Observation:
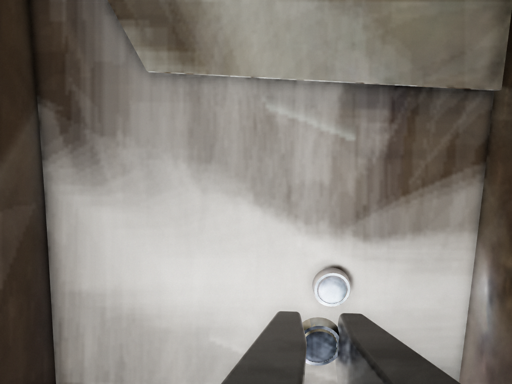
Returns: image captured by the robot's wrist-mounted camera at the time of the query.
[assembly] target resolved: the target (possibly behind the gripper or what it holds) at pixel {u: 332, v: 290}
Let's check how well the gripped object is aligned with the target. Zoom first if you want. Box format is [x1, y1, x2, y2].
[240, 204, 420, 384]
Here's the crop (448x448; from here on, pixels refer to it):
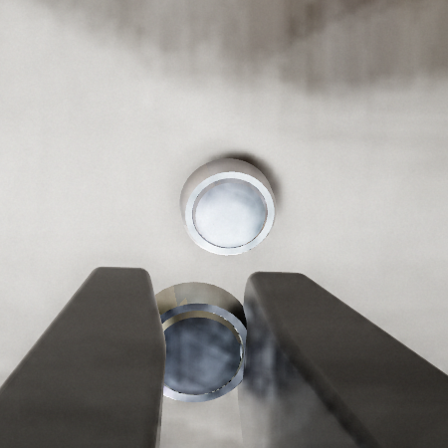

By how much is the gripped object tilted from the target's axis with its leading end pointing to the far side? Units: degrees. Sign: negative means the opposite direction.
-2

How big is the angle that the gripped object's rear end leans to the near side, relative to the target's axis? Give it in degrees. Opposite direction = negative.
-2

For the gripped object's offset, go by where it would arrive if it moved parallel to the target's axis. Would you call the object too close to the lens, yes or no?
Yes

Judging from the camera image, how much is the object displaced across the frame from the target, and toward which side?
5.5 mm toward the left

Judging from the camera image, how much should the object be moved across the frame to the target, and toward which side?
5.5 mm toward the right

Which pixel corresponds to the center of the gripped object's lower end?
[191, 331]

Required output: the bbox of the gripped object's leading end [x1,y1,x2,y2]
[133, 279, 250, 383]

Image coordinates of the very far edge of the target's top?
[241, 258]

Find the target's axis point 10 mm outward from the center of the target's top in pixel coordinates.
[245, 264]

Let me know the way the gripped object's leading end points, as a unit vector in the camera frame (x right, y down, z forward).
[0.00, -0.28, 0.96]

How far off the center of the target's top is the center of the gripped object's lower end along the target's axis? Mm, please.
24.5 mm

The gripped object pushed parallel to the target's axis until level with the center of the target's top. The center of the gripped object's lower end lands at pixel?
[165, 202]

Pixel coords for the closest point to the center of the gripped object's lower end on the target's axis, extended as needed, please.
[271, 348]

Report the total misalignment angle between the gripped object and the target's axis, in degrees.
2°
